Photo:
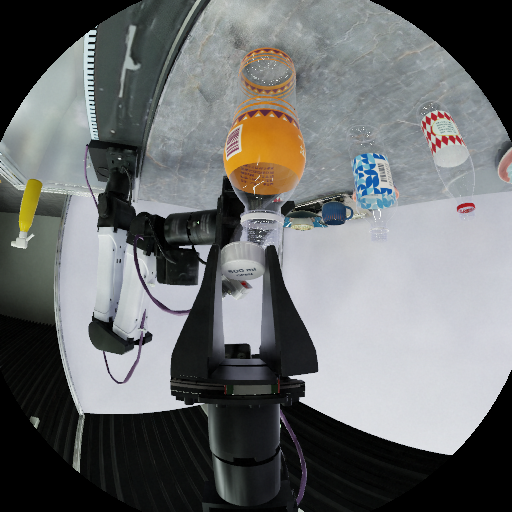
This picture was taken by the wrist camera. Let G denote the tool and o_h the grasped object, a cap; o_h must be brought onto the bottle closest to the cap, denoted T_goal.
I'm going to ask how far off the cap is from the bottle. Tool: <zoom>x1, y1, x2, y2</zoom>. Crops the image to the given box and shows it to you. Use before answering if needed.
<zoom>170, 200, 290, 320</zoom>
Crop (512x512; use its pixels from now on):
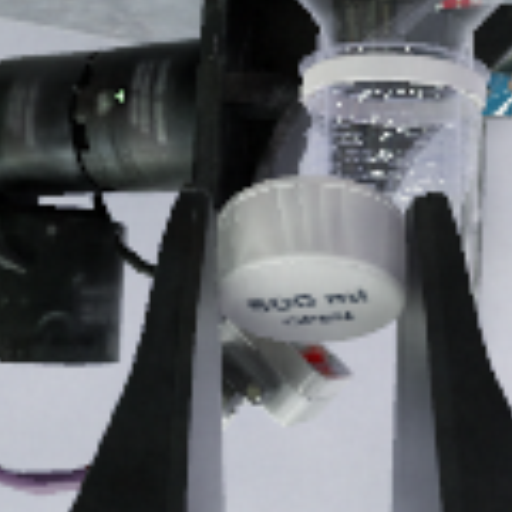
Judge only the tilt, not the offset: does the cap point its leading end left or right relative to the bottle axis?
left
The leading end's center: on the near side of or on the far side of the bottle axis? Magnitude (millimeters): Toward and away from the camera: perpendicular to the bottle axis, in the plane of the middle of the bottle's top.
Unclear from this view: somewhere between 3.0 mm to the near side and 15.0 mm to the far side. A closer look or another angle would help.
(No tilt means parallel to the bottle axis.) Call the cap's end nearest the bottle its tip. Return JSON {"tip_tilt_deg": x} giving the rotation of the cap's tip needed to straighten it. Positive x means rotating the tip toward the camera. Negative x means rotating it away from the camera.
{"tip_tilt_deg": 26}
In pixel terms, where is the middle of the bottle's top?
x=391, y=188
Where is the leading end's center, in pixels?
x=311, y=229
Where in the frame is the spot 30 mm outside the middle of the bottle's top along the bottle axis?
x=382, y=377
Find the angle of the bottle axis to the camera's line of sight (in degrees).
81 deg
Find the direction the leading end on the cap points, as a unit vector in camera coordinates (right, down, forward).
[-0.02, -0.86, 0.52]
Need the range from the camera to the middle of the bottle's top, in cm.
13.1 cm
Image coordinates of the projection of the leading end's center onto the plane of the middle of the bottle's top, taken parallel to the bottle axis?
x=314, y=186
